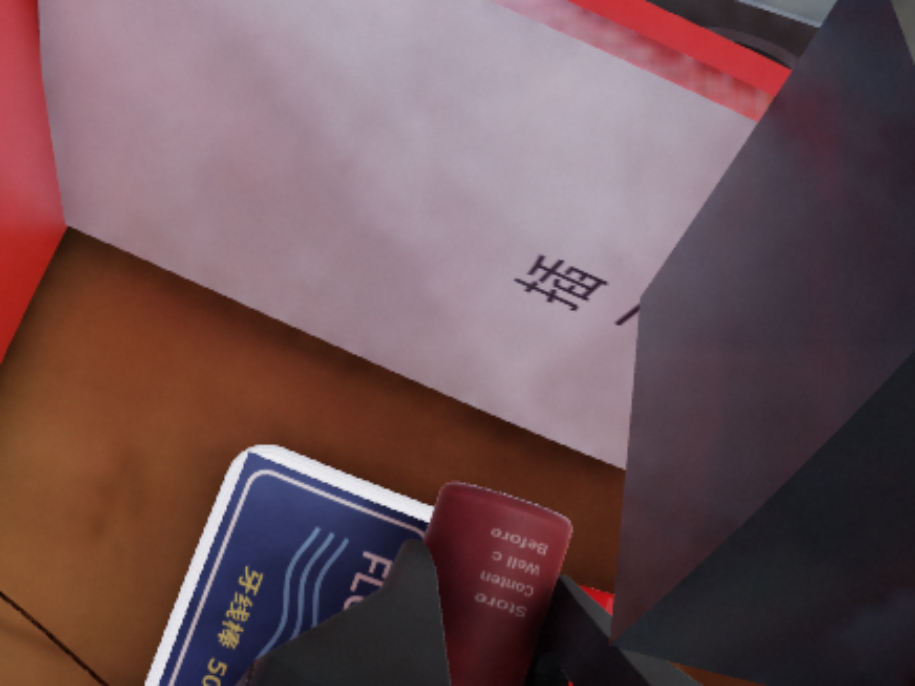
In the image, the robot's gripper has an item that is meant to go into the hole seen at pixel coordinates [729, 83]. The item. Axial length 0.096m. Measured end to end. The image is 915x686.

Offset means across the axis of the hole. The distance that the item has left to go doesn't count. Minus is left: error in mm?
-15.3 mm
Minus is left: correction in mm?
15.3 mm
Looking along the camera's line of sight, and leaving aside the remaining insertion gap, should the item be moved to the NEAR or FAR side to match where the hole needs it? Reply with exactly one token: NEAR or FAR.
NEAR
